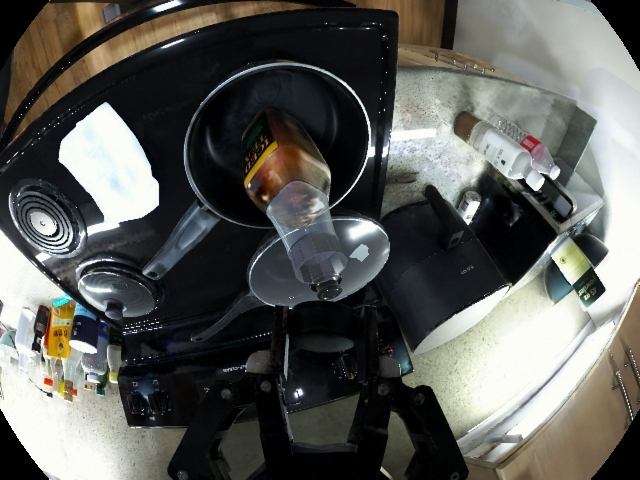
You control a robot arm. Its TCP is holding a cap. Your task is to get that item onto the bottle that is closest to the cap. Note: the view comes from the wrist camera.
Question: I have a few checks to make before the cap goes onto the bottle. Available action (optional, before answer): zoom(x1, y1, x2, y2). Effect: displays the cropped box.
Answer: zoom(250, 230, 390, 370)
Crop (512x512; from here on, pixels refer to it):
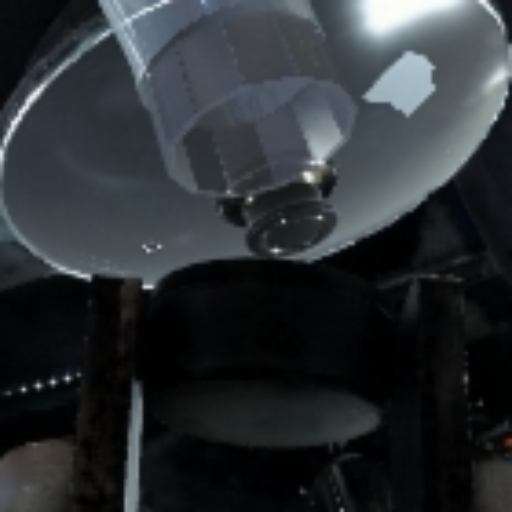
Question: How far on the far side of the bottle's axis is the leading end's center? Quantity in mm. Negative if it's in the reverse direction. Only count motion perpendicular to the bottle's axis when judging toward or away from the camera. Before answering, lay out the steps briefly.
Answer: Leading end at [274, 305], bottle at [263, 141]
Gap along the axis ≈ 27.3 mm
Pushed straight on, it lands at [227, 169]
Its miss has a component of 14.2 px away from the camera
Scale that way ≈ 2.99 px/mm
Offset = 14.2 / 2.99 = 4.7 mm
=> 4.7
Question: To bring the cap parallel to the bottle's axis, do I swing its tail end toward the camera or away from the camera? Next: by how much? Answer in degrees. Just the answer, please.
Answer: away, 5 deg
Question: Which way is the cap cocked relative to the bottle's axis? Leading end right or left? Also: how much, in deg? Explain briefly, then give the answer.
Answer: Leading end at [274, 305]
10 mm back along its center line: [271, 362]
If it were straight, that would be at [293, 360]
The difference has a component of 21.3 px left
At about 6.39 px/mm, that's 21.3 / 6.39 = 3.3 mm
Its tail end leans asin(3.3 / 10) = 19° that way, so its leading end points right
=> right, 19 deg
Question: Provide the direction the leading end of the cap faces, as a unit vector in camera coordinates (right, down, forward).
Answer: [0.05, -0.75, 0.66]
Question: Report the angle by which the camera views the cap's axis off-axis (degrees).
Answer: 65 deg
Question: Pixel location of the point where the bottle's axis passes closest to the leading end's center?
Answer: [314, 279]
